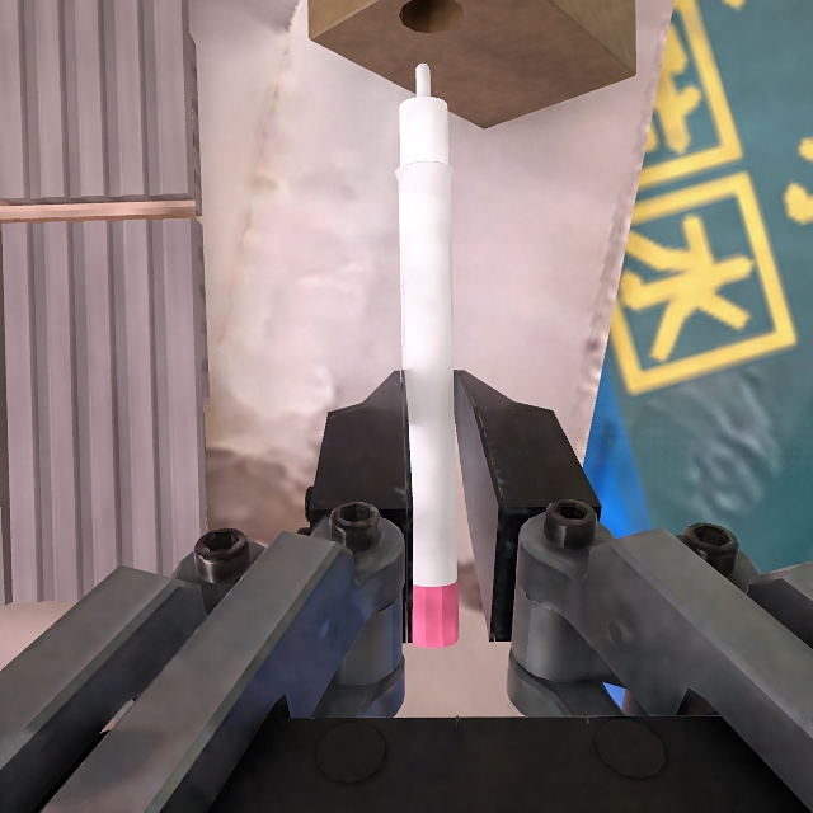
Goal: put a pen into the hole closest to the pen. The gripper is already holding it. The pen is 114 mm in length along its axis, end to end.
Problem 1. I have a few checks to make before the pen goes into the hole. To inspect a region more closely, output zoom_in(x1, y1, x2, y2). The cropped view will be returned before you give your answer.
zoom_in(250, 0, 590, 340)
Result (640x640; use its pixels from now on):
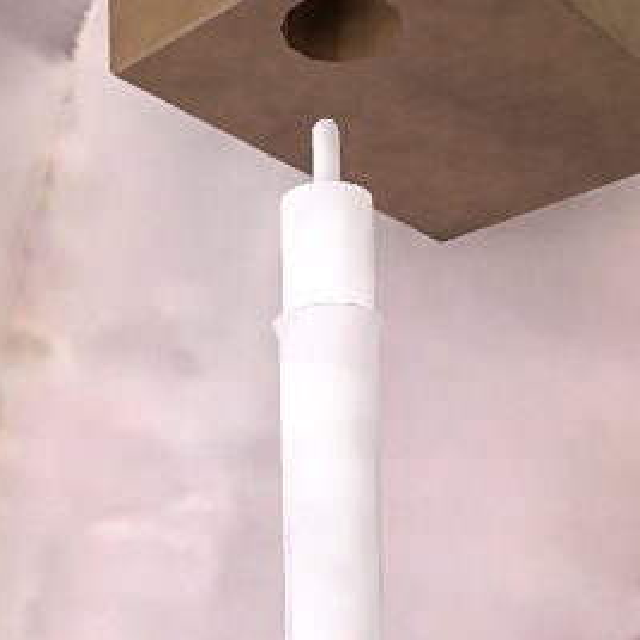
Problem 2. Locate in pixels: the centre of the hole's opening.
(342, 28)
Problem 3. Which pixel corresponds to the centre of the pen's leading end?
(325, 119)
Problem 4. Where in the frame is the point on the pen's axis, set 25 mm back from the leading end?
(329, 360)
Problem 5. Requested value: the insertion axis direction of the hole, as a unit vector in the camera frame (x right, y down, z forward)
[-0.01, -1.00, 0.01]
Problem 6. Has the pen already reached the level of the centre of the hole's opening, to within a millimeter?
no
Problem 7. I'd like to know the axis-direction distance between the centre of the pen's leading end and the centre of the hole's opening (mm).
8
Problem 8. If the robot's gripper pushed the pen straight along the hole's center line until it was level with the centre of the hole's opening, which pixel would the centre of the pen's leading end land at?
(324, 47)
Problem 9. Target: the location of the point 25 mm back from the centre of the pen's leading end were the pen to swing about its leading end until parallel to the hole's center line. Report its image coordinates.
(328, 357)
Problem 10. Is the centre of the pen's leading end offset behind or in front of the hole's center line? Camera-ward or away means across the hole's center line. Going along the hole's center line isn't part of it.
behind
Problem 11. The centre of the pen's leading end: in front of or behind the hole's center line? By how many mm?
3 mm behind
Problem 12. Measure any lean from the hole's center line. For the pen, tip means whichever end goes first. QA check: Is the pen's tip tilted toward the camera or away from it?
The tip is tilted 2° toward the camera.
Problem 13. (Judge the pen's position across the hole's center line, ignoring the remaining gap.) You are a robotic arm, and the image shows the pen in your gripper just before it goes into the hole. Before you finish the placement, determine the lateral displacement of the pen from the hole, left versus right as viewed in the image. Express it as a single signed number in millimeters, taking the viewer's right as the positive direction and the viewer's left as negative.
-2 mm
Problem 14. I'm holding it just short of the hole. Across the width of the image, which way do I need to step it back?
To the right.
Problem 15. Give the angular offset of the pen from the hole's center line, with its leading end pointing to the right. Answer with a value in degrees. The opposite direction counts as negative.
0
